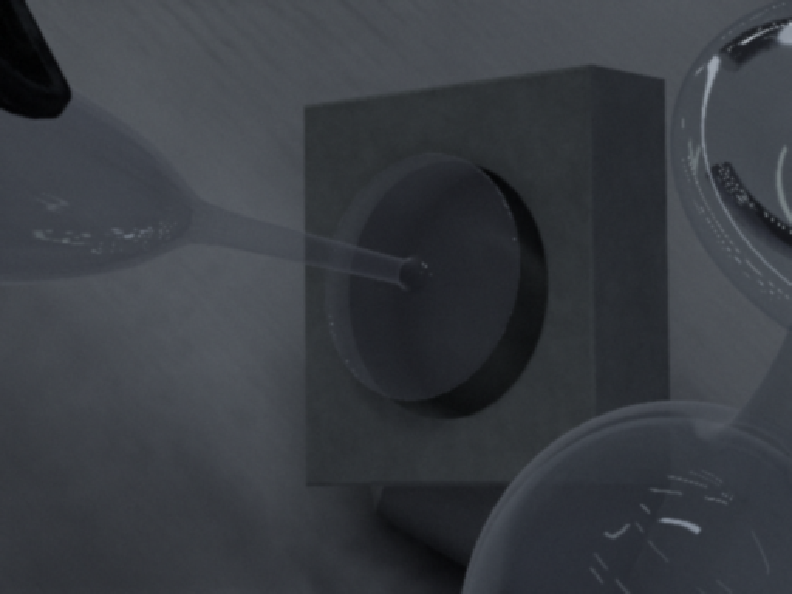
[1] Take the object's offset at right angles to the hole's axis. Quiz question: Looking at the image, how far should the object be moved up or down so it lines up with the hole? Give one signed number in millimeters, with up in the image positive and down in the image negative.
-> -2.6 mm
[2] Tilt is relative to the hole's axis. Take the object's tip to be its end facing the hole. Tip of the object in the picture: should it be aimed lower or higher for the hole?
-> higher
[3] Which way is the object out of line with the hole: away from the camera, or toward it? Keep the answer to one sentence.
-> It is out of line away from the camera.
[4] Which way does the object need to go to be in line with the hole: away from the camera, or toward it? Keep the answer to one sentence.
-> It needs to go toward the camera.
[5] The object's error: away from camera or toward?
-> Away from the camera.
